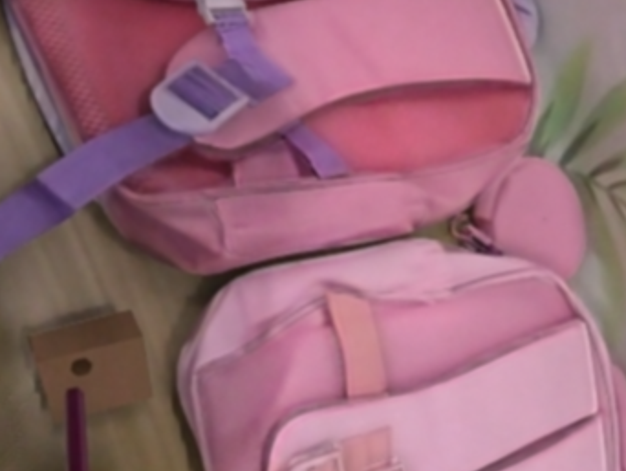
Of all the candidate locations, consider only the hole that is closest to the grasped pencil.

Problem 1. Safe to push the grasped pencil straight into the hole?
Not yet. Tilt the grasped pencil's back end 6.7° right and 6.1° to the far side, pivoting on its leading end. Shift the grasped pencil 6.2 mm right and 6.2 mm to the far side. Then push it straight in.
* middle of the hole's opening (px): (81, 367)
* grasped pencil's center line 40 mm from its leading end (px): (76, 455)
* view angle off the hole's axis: 37.4°
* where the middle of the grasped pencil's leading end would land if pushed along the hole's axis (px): (64, 360)
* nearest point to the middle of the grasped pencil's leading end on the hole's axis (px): (91, 401)
